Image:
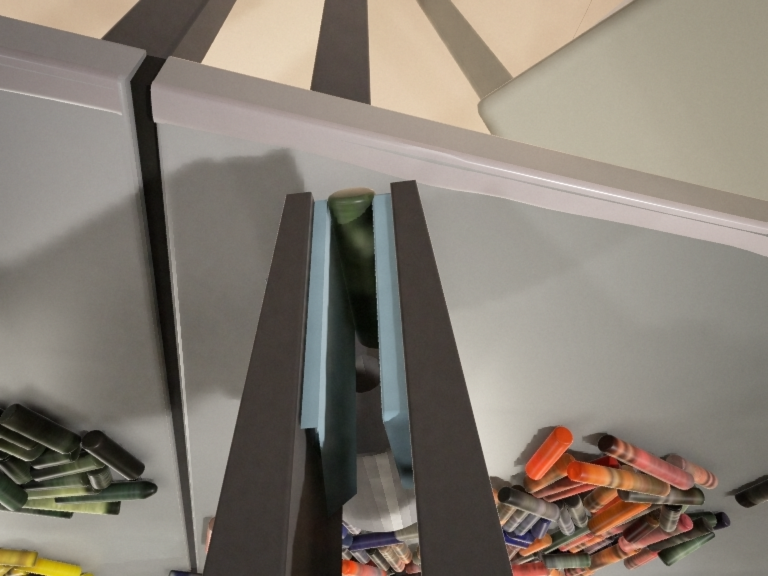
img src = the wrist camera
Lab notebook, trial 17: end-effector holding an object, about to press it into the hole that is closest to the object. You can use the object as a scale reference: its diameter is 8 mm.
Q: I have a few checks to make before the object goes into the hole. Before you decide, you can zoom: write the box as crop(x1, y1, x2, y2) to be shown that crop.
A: crop(250, 180, 490, 420)
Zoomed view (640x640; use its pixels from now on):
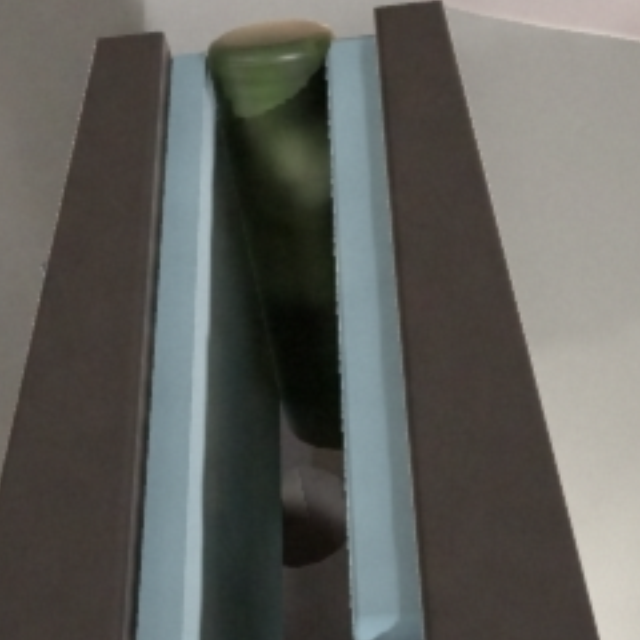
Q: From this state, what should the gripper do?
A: Swing the object's tail end 8 degrees toward the camera, pivoting on its leading end. Move the object 4.8 mm left and 1.7 mm toward the camera. Then guide it straight in.
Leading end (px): (341, 426)
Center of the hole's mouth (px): (297, 515)
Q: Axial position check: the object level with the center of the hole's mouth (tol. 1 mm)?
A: No
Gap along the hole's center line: 7.9 mm
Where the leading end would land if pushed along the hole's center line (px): (352, 485)
